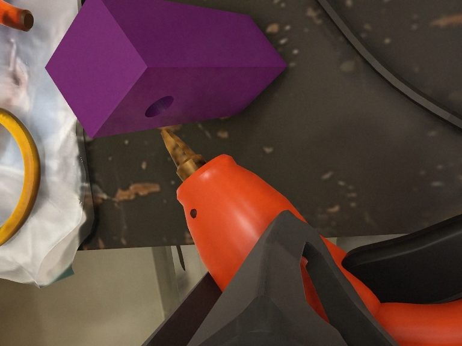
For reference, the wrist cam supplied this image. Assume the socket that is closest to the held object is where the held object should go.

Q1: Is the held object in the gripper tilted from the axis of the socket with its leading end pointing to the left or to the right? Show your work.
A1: Leading end at (163, 130)
30 mm back along its center line: (218, 203)
If it were straight, that would be at (214, 205)
The difference has a component of 4.4 px to the right
At about 3.14 px/mm, that's 4.4 / 3.14 = 1.4 mm
Its back end leans asin(1.4 / 30) = 3° that way, so its leading end points to the left
Final answer: left
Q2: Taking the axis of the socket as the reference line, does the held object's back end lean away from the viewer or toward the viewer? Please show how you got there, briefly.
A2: If it were straight, the held object would be seen about 71° from end-on
It's seen about 74° from end-on
Its back end leans 74 - 71 = 3° away from the viewer, so its leading end points toward the viewer
Final answer: away
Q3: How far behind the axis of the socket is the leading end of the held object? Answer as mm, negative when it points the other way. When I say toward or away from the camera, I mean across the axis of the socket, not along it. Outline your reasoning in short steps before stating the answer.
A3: Leading end at (163, 130), socket at (159, 106)
Gap along the axis ≈ 8.7 mm
Pushed straight in, it lands at (149, 110)
Its miss has a component of 2.7 px toward the viewer
Scale that way ≈ 1.15 px/mm
Offset = 2.7 / 1.15 = 2.3 mm
Final answer: -2.3
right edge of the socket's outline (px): (173, 97)
